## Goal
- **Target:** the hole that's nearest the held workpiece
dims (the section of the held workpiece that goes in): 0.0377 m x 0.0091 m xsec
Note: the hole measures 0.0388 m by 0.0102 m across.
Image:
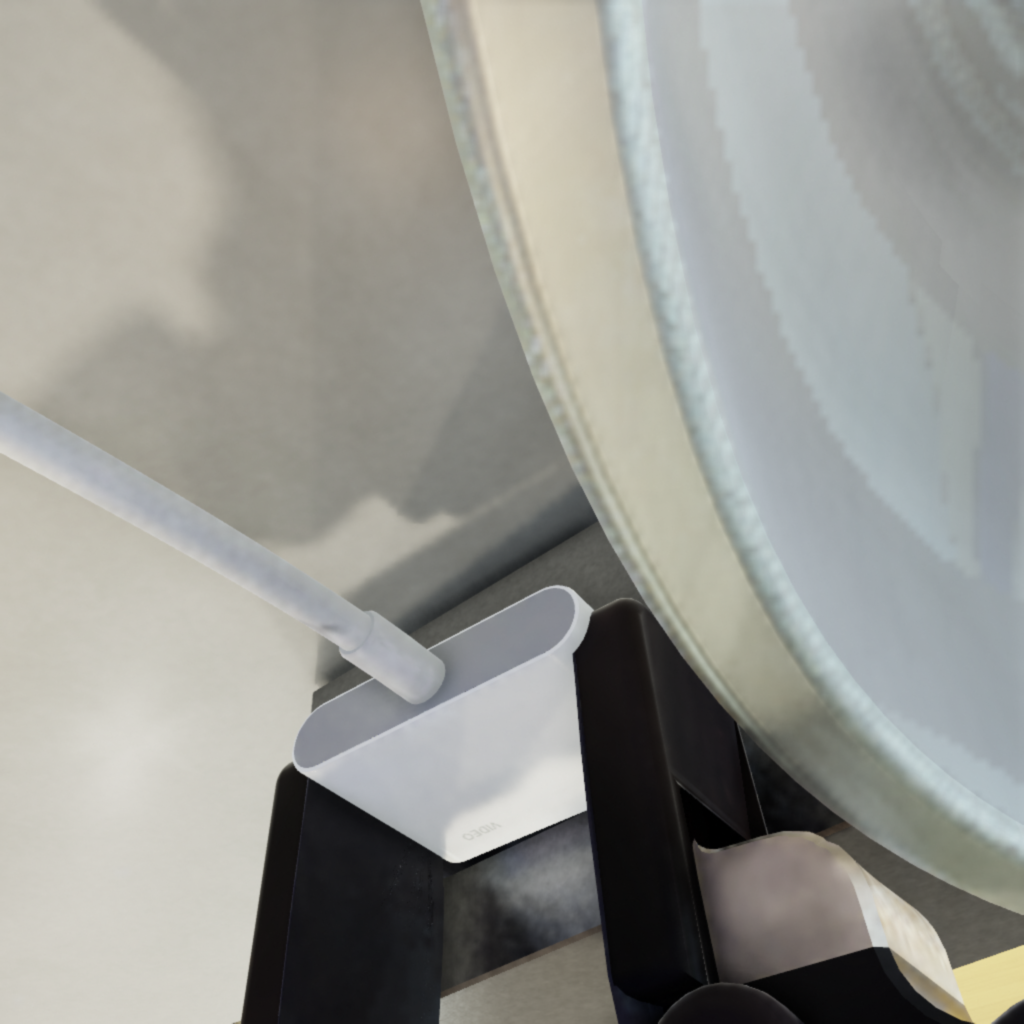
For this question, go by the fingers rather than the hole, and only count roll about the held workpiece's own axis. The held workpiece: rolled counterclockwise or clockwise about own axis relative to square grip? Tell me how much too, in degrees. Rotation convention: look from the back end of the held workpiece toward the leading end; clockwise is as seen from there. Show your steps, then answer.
Across its leading end, its midline runs from [438, 840] to [705, 726]
Square in the fingers, that would run from [438, 838] to [705, 728]
So it's rolled about 1° counterclockwise
Final answer: 1 degree counterclockwise
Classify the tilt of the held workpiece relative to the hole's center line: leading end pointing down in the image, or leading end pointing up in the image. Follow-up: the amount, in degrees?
2 degrees down
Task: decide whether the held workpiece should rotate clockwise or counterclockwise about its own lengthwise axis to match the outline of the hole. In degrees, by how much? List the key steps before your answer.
Across its leading end, its midline runs from [438, 840] to [705, 726]
Matched to the hole, that would run from [438, 845] to [704, 721]
So it's rolled about 2° clockwise
Final answer: 2 degrees counterclockwise
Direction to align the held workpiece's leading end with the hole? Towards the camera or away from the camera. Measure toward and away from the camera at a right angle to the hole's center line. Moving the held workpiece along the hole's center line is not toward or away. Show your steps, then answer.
Leading end at [564, 786], hole at [541, 793]
Gap along the axis ≈ 4.1 mm
Pushed straight in, it lands at [583, 800]
Its miss has a component of 39.3 px towards the camera
Scale that way ≈ 6.03 px/mm
Offset = 39.3 / 6.03 = 6.5 mm
Final answer: away
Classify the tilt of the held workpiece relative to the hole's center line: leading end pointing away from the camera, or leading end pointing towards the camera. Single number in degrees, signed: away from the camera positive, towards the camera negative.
1
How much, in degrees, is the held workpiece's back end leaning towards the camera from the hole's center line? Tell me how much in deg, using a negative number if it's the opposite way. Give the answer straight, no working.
1
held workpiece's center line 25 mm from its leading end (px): [431, 682]
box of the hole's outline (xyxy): [423, 708, 672, 874]
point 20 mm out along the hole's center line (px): [438, 722]
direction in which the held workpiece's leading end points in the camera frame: [0.58, 0.59, 0.56]
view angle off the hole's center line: 44 degrees
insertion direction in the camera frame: [0.60, 0.57, 0.56]
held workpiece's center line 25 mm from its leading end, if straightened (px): [426, 688]
